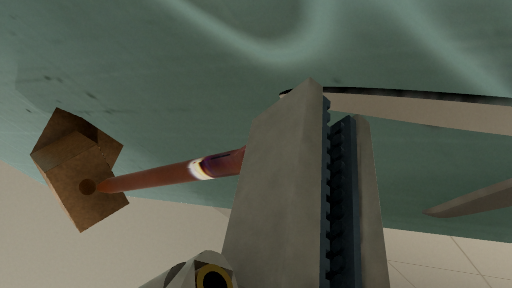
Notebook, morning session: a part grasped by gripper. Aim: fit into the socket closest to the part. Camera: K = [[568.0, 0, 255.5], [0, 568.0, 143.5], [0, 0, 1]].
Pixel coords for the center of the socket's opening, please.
(87, 187)

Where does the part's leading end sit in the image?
(100, 187)

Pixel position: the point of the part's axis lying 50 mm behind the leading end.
(145, 178)

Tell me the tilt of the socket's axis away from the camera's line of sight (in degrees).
17.7°

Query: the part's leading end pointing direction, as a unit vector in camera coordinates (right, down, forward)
[-0.56, 0.13, 0.82]

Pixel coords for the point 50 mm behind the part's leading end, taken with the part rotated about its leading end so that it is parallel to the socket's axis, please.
(133, 216)

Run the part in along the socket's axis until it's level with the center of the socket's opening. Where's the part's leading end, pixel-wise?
(96, 183)

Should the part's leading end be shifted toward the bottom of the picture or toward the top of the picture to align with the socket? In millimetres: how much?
down, 1 mm

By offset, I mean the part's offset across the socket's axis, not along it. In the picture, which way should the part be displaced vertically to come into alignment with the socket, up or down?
Down

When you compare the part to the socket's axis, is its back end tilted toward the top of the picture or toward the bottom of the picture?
up

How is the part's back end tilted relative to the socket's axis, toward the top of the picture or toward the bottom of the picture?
up

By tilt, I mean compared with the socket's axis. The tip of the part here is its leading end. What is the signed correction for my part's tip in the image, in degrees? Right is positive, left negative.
6.4°

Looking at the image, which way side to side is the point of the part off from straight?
Left

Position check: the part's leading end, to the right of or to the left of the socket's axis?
right
